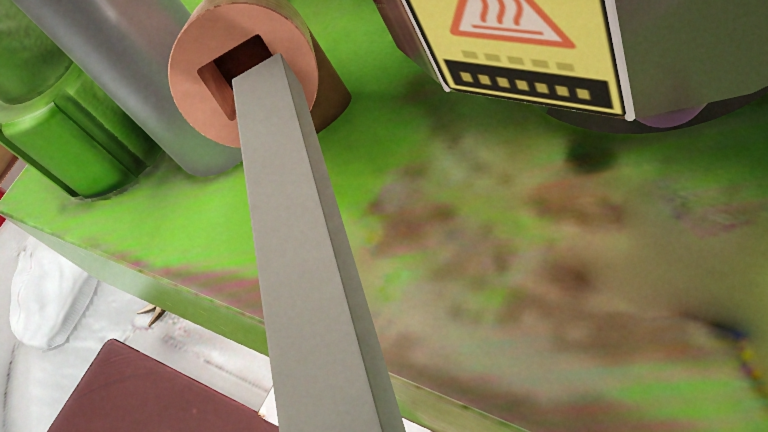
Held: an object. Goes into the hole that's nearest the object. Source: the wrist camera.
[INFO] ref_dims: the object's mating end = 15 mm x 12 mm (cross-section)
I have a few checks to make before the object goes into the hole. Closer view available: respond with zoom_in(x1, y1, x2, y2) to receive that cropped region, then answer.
zoom_in(110, 0, 350, 240)
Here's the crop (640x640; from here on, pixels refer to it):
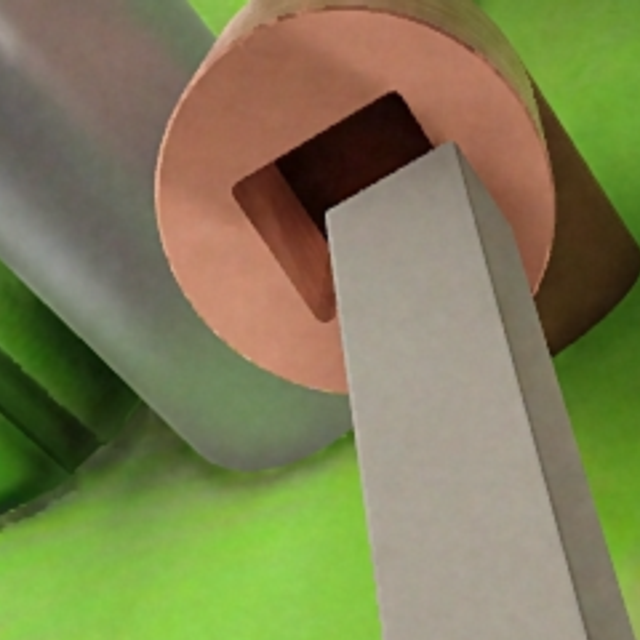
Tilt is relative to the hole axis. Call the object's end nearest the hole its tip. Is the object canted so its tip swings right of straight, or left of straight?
Left
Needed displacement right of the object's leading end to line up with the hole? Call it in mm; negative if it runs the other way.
-6.0
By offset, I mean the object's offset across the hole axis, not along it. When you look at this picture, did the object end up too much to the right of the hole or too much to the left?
right
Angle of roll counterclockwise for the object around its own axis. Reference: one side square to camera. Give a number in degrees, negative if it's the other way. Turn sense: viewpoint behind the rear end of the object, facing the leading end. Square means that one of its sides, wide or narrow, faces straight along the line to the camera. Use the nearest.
20
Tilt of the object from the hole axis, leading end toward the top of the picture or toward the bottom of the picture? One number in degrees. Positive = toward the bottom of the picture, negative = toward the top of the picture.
-12
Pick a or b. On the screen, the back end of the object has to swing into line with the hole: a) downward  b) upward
b
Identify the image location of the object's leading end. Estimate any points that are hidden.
(419, 220)
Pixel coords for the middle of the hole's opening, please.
(358, 209)
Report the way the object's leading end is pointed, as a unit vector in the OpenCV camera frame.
[-0.22, -0.58, 0.79]
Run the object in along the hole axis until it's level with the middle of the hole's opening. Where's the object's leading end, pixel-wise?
(419, 215)
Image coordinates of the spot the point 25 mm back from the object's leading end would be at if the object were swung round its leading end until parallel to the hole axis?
(416, 289)
